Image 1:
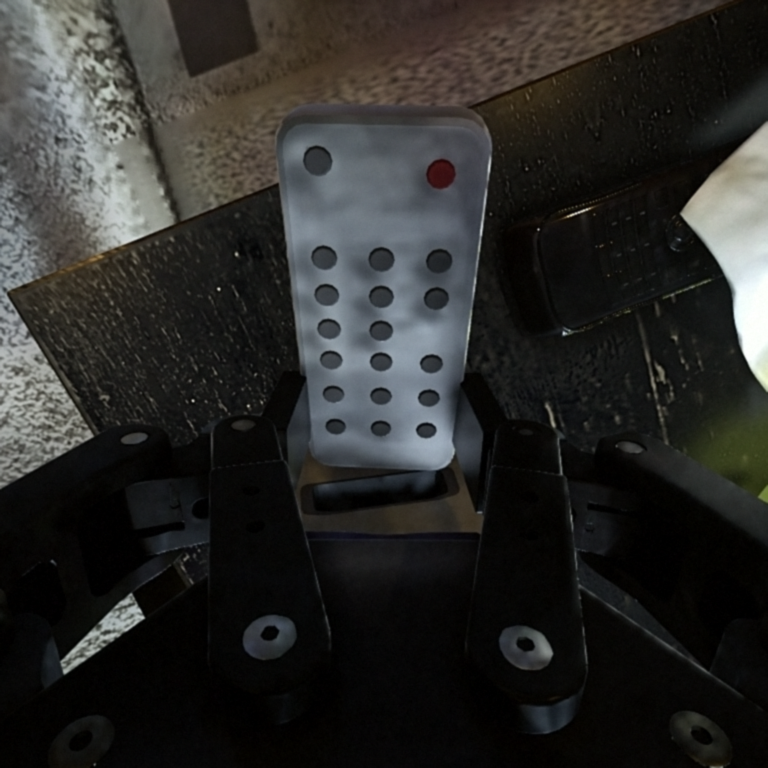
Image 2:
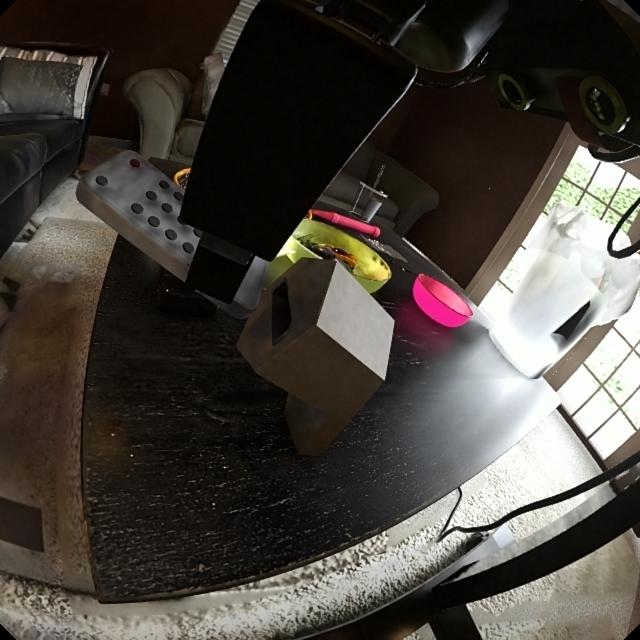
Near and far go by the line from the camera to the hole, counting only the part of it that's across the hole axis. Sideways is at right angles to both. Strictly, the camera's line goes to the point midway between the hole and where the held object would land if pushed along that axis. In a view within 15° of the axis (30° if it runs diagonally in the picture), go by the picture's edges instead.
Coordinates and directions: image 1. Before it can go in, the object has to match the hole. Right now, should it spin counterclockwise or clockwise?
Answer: counterclockwise
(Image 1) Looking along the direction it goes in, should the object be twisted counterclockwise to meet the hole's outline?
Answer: Yes.
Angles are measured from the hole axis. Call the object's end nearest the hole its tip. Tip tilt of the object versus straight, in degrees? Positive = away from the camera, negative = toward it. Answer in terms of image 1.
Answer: -2°
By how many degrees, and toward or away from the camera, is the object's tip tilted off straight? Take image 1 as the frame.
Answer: 2 degrees, toward the camera.
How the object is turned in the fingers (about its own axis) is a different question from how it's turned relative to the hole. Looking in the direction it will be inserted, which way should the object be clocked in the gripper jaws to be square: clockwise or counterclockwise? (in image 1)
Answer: Counterclockwise
